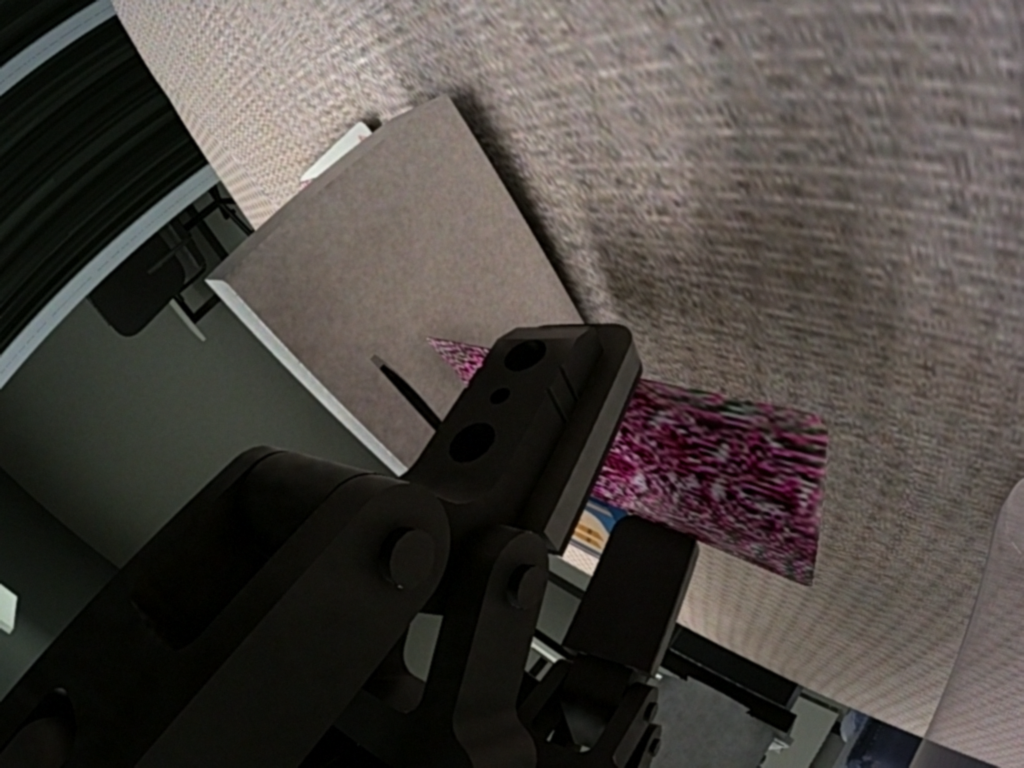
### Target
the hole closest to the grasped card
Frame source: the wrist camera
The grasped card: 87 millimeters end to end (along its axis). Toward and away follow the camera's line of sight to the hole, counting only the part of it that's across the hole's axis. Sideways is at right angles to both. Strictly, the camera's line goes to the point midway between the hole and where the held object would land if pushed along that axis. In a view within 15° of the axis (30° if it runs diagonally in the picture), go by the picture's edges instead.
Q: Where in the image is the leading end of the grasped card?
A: [483, 410]

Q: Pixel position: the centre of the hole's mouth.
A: [447, 435]

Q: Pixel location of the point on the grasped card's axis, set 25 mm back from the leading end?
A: [554, 435]

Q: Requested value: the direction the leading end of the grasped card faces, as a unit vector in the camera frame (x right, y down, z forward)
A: [-0.69, -0.20, 0.70]

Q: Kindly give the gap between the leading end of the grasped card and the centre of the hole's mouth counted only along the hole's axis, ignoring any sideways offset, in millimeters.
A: 10.8

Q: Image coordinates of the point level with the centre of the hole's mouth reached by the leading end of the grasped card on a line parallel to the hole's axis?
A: [459, 401]

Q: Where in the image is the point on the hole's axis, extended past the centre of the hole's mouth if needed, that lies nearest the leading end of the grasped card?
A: [470, 446]

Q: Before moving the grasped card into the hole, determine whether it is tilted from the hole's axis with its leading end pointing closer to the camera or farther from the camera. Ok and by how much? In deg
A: 3° closer

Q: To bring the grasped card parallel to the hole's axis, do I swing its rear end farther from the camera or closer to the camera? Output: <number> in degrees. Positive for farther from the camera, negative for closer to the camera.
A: -3

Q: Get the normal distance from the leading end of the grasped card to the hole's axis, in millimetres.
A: 10.1
